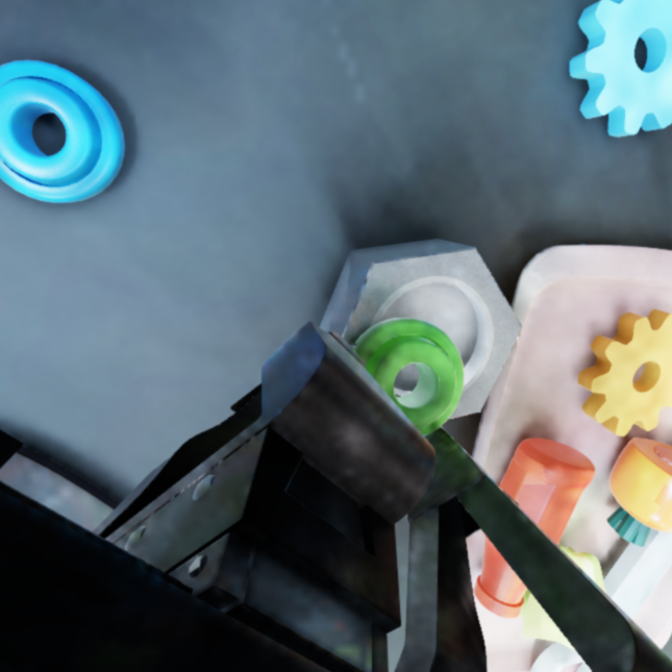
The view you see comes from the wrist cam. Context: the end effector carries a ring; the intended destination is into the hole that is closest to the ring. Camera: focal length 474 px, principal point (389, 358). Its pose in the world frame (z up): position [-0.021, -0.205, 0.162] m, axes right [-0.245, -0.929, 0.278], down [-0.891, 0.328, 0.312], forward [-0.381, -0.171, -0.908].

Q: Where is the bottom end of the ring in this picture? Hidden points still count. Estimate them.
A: (399, 377)
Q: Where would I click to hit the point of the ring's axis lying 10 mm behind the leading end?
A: (411, 384)
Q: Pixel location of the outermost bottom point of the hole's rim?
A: (430, 401)
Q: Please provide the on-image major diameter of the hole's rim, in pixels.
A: 126 px
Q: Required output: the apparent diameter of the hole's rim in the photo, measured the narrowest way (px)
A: 111 px
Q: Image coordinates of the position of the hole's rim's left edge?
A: (370, 349)
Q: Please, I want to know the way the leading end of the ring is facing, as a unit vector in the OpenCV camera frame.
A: [-0.32, -0.14, 0.94]
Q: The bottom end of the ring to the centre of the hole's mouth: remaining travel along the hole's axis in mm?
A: 9 mm
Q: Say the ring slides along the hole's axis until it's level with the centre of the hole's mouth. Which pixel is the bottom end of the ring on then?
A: (391, 367)
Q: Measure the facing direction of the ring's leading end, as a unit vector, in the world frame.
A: [-0.16, 0.09, -0.98]
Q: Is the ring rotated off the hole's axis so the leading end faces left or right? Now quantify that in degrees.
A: left, 3°
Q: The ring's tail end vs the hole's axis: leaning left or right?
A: right
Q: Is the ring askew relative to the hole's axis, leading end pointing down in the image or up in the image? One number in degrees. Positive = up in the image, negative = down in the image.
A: -10
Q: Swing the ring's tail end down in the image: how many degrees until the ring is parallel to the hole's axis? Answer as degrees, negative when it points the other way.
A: 10
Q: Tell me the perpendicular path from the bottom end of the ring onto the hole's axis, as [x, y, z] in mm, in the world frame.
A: [2.8, -14.4, 0.0]
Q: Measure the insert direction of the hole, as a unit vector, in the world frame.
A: [0.00, 0.00, -1.00]
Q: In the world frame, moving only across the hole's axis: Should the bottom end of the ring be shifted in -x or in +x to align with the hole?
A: +x
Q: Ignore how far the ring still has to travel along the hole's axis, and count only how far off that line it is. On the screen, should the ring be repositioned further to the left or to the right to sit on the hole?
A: It should be repositioned further to the right.
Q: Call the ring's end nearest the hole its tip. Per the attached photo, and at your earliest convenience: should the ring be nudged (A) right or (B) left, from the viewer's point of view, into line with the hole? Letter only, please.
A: A
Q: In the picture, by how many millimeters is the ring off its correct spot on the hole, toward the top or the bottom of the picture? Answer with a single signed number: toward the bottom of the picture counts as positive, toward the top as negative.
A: +6 mm
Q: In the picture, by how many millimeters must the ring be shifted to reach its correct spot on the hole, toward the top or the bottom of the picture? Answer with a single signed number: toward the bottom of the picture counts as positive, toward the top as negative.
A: -6 mm
